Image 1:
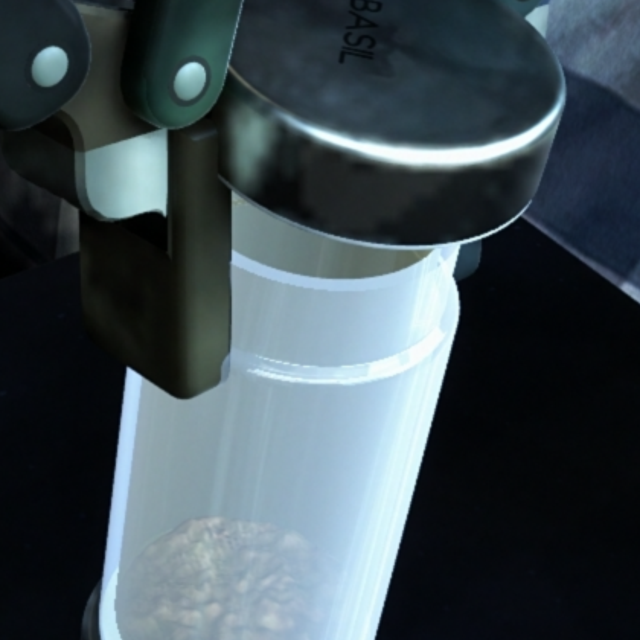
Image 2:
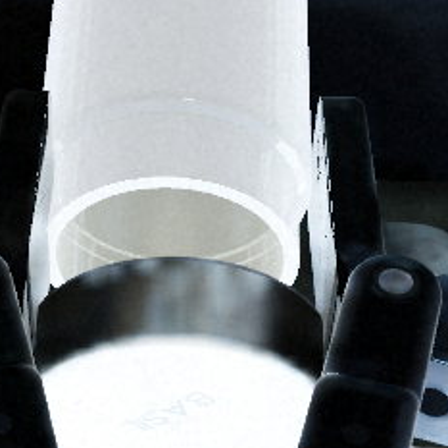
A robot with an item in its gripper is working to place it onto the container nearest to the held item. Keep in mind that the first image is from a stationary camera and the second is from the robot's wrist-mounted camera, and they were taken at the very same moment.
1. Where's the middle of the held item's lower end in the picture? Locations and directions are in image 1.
(364, 137)
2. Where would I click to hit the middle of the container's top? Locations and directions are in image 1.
(317, 194)
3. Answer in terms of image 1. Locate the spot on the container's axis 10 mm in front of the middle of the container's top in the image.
(328, 129)
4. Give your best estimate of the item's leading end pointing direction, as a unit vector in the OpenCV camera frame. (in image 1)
[-0.20, 0.77, 0.61]
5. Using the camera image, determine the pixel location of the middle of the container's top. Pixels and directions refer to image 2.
(170, 262)
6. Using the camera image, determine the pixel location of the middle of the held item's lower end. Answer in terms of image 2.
(178, 341)
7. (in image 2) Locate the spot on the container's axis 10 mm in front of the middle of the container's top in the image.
(167, 317)
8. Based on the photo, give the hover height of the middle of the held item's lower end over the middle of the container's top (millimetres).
11 mm
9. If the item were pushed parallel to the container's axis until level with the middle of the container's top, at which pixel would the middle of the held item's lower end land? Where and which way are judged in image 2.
(181, 281)
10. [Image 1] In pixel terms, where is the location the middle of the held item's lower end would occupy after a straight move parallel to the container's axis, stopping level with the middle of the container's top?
(351, 209)
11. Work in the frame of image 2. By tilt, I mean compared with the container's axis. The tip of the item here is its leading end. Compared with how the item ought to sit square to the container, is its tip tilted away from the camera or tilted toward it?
Toward it
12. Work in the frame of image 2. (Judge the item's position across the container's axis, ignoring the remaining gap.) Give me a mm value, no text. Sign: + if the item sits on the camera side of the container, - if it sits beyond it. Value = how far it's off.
-5
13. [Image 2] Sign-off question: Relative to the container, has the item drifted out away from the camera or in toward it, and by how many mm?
Out away from the camera, 5 mm
